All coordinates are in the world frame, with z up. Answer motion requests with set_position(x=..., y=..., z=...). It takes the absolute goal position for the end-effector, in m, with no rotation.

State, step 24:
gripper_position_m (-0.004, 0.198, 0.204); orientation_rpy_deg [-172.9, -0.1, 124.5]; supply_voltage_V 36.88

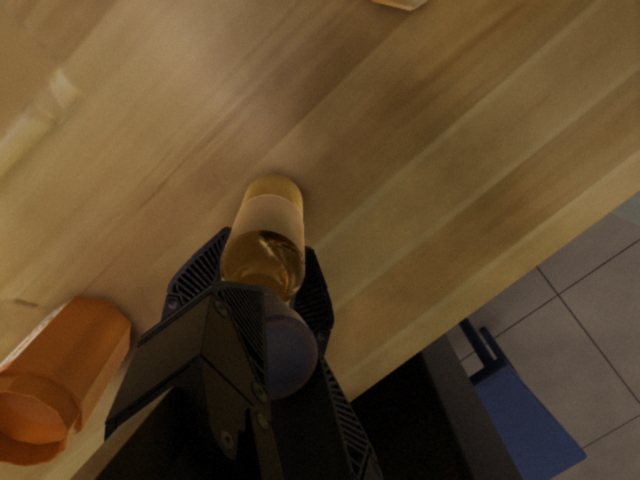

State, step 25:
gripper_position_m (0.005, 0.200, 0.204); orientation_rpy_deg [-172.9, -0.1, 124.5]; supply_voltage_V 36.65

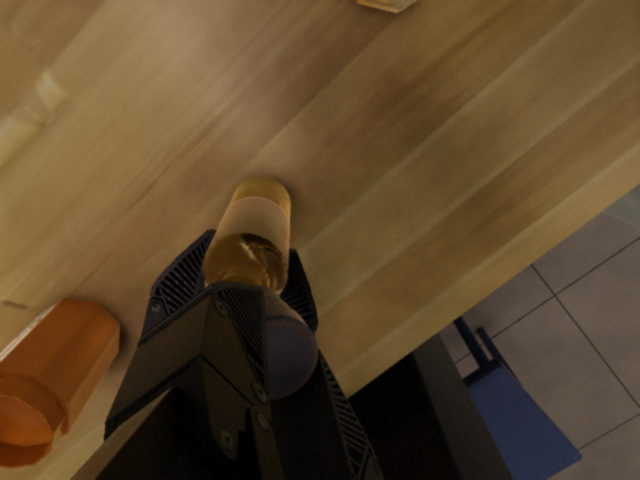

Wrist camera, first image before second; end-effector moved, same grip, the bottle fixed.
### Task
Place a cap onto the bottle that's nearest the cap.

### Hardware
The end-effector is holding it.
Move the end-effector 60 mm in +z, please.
set_position(x=0.005, y=0.200, z=0.264)
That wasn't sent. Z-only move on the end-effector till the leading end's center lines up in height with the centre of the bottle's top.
set_position(x=0.005, y=0.200, z=0.194)
